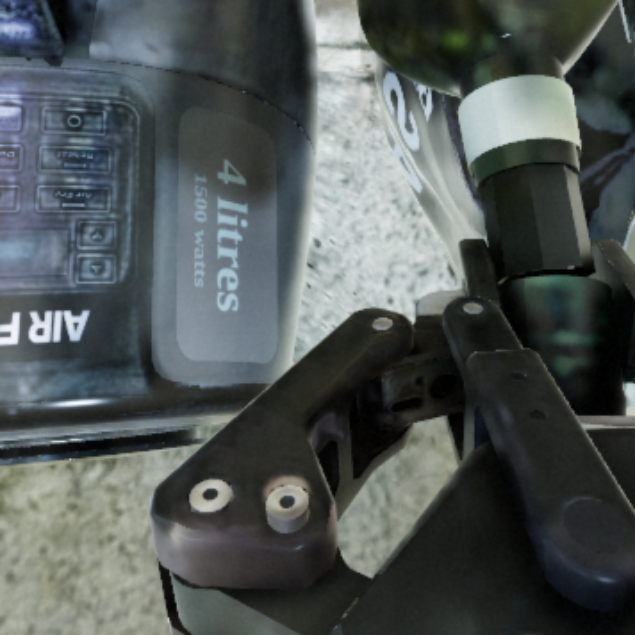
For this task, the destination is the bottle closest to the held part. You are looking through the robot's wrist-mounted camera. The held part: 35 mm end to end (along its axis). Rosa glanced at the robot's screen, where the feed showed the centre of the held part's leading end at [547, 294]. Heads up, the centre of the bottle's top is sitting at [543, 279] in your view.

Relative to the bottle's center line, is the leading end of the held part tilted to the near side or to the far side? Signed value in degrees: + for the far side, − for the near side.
6

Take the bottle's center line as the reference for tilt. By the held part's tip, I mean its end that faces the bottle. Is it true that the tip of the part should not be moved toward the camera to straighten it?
No

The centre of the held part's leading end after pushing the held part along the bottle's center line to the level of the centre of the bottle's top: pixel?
[544, 278]

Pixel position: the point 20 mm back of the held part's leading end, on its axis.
[554, 375]

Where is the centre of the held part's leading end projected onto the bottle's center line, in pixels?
[546, 294]

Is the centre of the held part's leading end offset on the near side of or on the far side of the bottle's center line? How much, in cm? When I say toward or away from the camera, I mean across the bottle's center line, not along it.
Unclear from this view: somewhere between 0.30 cm to the near side and 0.70 cm to the far side. I'd look again from closer, or from another side.

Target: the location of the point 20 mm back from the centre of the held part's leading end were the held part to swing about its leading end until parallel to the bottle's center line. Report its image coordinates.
[561, 376]

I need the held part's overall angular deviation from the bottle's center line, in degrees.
7°
